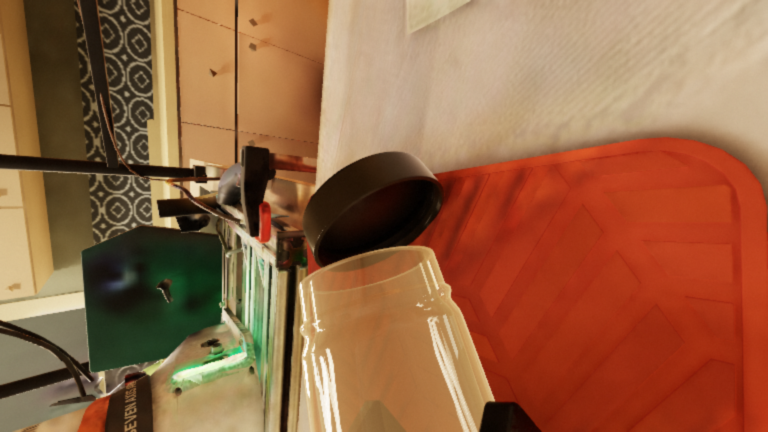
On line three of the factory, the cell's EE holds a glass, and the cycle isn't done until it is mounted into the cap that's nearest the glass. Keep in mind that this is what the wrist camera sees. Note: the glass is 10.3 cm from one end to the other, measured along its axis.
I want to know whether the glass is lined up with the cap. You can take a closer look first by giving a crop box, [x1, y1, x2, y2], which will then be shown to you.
[130, 2, 560, 432]
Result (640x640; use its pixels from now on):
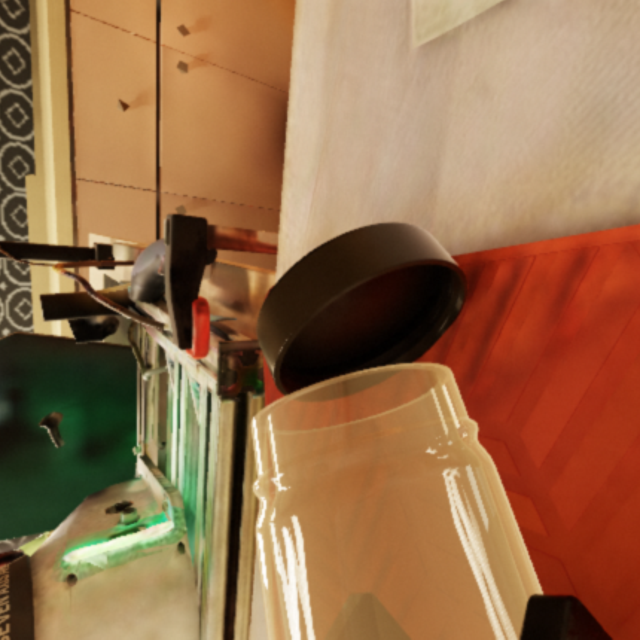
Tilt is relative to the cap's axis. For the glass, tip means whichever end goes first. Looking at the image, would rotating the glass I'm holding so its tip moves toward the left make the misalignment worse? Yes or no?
No
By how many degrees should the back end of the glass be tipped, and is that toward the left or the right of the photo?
14°, toward the right.
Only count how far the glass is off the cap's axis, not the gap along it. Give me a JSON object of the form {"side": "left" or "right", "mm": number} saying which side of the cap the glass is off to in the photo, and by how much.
{"side": "left", "mm": 11}
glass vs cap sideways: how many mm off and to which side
11 mm, left
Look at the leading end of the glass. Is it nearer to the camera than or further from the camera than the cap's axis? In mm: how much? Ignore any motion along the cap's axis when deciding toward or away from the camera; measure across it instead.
further, 3 mm
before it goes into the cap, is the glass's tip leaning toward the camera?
yes
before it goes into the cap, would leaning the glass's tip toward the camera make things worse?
yes
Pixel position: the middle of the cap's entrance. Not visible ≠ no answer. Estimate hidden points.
[378, 341]
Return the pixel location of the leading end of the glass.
[355, 403]
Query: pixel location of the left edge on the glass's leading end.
[259, 431]
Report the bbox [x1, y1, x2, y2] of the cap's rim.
[280, 264, 463, 400]
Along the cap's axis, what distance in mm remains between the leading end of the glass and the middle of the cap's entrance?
9 mm
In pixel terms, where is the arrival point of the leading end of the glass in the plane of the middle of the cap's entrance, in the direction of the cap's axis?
[338, 369]
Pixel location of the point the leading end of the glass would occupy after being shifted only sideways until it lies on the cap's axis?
[398, 373]
